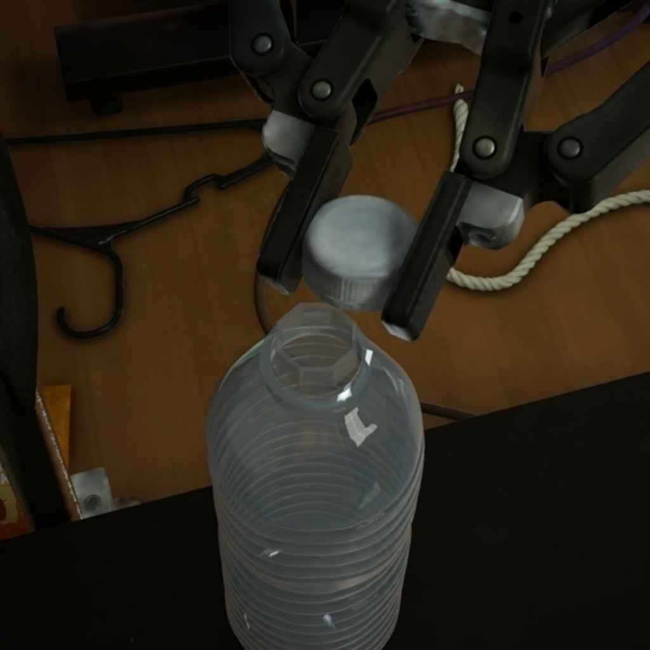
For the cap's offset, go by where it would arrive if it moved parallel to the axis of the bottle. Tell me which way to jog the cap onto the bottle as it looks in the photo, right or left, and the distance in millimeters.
Left, 10.5 millimeters
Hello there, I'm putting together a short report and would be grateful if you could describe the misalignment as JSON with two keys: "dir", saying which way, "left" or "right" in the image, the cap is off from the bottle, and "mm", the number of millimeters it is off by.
{"dir": "right", "mm": 10.5}
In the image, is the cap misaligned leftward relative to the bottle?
No
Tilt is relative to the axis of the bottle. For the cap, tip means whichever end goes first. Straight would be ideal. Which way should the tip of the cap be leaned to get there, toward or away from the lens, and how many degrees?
Away from the lens, 7°
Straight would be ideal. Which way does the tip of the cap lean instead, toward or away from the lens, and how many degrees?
Toward the lens, 7°
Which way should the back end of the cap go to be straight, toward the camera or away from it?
Toward the camera, by 7°.
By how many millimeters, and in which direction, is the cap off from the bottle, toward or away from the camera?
2.5 mm toward the camera
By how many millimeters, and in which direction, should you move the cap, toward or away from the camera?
2.5 mm away from the camera
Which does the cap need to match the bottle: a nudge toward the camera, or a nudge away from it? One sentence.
It needs a nudge away from the camera.
